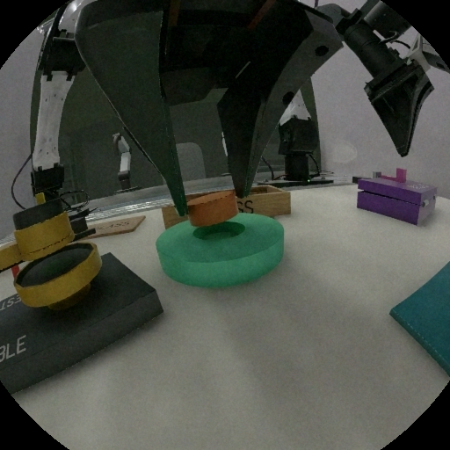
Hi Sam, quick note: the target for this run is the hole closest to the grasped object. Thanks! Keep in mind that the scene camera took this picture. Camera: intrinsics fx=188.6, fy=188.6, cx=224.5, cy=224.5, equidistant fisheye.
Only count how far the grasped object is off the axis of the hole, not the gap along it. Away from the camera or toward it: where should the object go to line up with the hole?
Toward it

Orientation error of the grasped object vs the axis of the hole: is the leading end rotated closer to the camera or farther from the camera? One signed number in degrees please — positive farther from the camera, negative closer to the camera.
-1

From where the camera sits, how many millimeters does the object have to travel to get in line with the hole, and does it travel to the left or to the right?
2.2 mm, to the right

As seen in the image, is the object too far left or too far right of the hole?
Too far left
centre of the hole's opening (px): (218, 229)
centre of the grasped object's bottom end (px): (214, 217)
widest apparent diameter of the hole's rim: 53 px
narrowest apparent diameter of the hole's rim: 18 px
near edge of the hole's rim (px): (220, 239)
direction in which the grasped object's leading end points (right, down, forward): [0.23, 0.93, 0.29]
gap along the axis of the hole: 7.8 mm
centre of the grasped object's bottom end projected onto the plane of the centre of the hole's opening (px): (215, 227)
